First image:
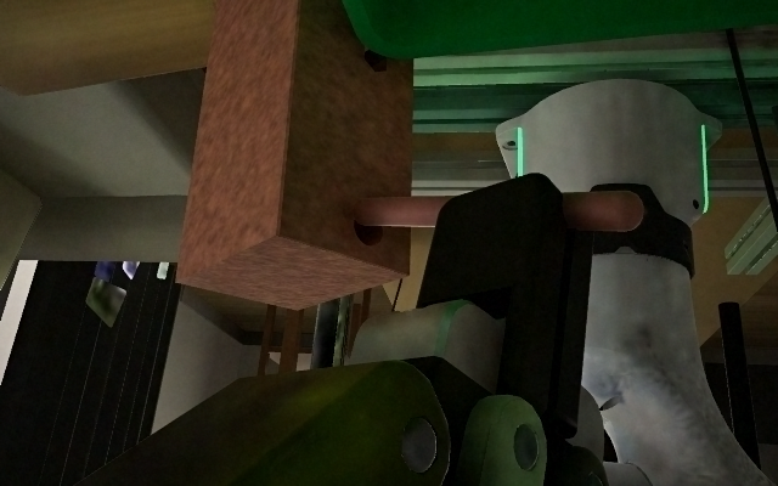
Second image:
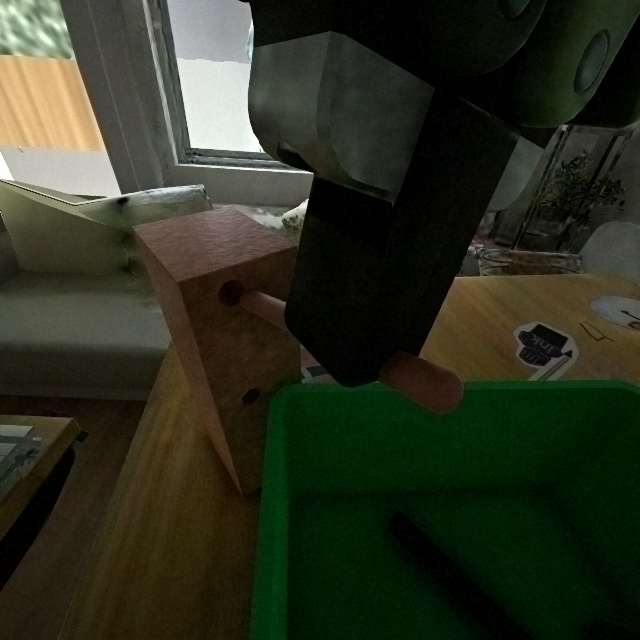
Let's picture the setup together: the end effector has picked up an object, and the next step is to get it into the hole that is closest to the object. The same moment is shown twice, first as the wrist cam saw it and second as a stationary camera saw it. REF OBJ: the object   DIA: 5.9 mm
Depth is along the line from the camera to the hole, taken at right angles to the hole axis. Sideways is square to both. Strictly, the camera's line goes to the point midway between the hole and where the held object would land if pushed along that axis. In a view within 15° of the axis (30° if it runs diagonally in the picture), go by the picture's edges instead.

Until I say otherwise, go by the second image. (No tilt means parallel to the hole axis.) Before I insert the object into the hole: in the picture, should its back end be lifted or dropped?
Dropped
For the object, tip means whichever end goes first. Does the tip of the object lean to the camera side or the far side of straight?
It leans to the far side, by 14.8°.
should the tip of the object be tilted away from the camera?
no
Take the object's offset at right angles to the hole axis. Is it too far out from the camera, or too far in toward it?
Too far out from the camera, 4.0 mm.
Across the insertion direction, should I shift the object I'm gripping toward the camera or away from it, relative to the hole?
I should shift it toward the camera.
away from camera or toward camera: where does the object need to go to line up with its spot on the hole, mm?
toward camera, 4.0 mm
